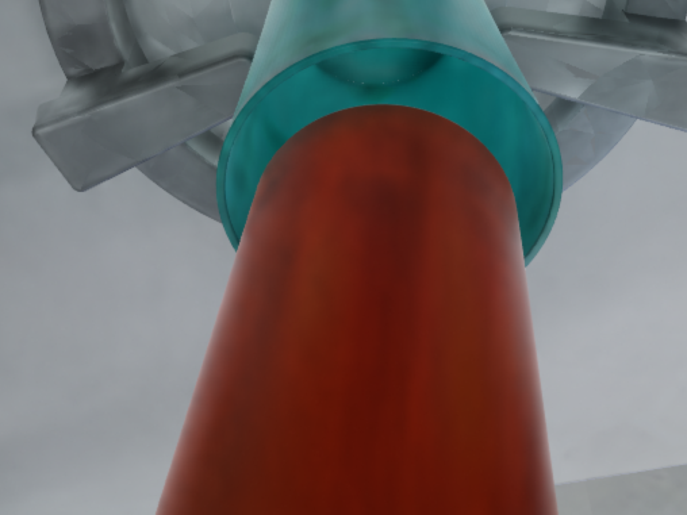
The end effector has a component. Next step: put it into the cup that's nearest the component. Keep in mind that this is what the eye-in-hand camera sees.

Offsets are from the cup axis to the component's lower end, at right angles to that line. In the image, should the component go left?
No
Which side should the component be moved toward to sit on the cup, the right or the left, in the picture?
right
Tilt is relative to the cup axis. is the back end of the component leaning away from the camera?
no
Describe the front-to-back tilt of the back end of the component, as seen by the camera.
Leaning toward the camera
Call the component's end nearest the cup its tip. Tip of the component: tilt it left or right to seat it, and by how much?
Left by 4.1°
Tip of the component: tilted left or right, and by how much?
Right by 4.1°
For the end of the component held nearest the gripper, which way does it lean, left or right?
left
